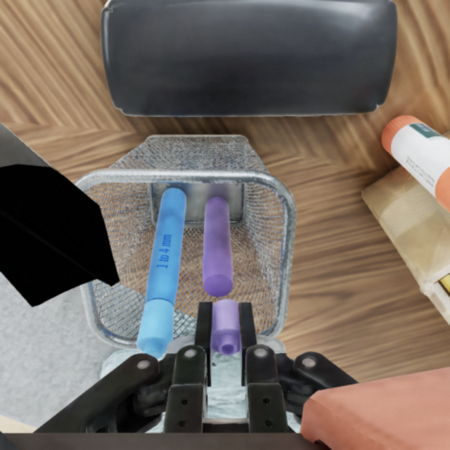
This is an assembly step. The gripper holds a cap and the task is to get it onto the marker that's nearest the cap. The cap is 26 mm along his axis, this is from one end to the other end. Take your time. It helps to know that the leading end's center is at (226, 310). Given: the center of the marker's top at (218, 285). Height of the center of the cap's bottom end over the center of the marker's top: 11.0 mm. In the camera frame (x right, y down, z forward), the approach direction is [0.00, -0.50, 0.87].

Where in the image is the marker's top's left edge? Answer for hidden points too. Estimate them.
(203, 285)

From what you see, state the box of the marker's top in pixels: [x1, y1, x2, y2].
[203, 273, 233, 297]

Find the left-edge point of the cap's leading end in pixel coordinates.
(210, 310)

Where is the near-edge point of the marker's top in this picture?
(218, 273)

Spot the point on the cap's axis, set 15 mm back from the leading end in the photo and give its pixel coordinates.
(227, 331)

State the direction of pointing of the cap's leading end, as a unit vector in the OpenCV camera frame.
[-0.02, -0.51, 0.86]

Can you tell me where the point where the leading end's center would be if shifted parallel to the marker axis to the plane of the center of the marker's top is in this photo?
(226, 296)

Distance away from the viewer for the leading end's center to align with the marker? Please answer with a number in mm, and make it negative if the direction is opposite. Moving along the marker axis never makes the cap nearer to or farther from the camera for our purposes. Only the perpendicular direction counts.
-6.9
